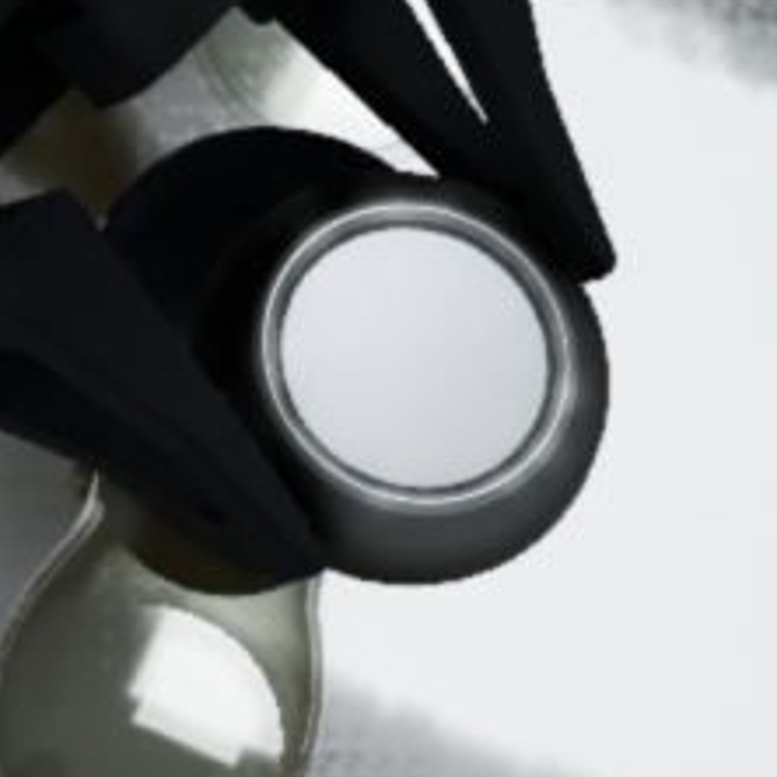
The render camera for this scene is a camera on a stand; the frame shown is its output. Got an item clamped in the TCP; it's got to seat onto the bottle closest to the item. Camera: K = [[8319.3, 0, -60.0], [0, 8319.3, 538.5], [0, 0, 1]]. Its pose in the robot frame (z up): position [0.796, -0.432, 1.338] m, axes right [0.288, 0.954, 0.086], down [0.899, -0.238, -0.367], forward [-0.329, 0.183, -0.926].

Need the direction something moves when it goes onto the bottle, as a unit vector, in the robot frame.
[0.00, 0.00, -1.00]
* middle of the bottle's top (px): (280, 303)
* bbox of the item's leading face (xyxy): [186, 181, 603, 588]
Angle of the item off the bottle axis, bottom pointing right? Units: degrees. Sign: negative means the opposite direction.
-7
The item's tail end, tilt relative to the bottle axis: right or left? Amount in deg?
7° right
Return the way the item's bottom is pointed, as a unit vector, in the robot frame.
[-0.10, -0.07, -0.99]
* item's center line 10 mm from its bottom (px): (411, 362)
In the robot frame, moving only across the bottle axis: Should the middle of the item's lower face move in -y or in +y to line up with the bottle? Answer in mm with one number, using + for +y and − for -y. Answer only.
-11.6
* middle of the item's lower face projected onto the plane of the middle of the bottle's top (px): (390, 397)
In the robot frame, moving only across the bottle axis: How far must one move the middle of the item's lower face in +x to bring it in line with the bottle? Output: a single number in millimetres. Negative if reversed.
-18.8
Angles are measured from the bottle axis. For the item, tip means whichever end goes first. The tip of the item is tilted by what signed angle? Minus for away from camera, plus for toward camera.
-2°
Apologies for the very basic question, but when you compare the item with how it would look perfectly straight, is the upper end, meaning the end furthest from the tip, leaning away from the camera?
No
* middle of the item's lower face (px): (395, 383)
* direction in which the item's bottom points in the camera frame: [-0.18, 0.29, 0.94]
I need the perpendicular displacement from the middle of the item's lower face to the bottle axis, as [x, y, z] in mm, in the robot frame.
[-18.8, -11.6, 0.0]
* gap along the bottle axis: 5.5 mm
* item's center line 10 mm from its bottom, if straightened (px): (405, 357)
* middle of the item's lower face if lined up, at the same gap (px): (284, 289)
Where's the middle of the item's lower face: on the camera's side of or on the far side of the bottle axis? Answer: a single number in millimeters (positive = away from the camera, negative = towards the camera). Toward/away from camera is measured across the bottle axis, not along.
-8.8
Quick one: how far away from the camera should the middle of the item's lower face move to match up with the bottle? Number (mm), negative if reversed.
8.8
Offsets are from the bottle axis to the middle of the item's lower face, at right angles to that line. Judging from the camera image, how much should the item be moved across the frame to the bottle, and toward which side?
20.2 mm toward the left
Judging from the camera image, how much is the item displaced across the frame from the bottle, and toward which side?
20.2 mm toward the right
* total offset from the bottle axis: 22.1 mm
